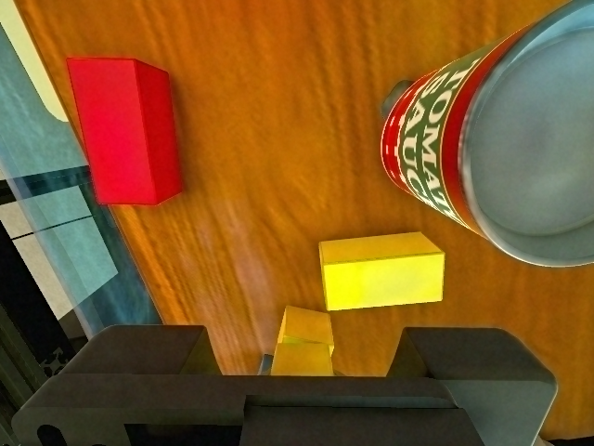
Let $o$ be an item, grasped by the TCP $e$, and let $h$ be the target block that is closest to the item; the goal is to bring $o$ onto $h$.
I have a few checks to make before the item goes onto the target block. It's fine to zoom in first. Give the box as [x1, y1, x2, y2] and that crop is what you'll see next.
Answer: [210, 300, 340, 430]
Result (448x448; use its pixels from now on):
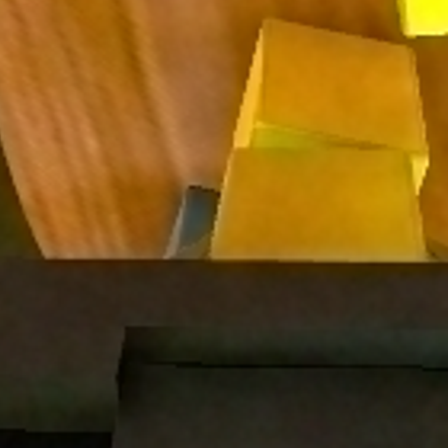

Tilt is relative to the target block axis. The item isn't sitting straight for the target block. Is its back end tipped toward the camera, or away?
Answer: Toward

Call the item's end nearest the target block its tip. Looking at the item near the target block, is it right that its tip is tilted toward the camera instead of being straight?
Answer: No

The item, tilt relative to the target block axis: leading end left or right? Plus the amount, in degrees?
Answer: 0 degrees

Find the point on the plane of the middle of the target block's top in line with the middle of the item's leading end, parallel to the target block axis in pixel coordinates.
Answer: x=321, y=209

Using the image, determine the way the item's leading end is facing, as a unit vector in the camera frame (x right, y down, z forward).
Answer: [0.02, -0.11, 0.99]

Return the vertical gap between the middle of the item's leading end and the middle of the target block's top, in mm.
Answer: 5 mm

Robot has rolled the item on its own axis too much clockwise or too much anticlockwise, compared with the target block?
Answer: anticlockwise

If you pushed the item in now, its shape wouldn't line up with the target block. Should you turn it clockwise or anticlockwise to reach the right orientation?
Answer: Turn it clockwise.

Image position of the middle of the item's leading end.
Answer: x=321, y=234

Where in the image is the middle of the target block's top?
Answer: x=322, y=210

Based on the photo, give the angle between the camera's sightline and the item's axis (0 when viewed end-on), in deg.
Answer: 34 degrees

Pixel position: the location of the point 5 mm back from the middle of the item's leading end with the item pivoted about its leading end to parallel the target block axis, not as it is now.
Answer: x=321, y=260

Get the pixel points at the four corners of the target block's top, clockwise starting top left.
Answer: x=253, y=122, x=432, y=158, x=387, y=292, x=218, y=260
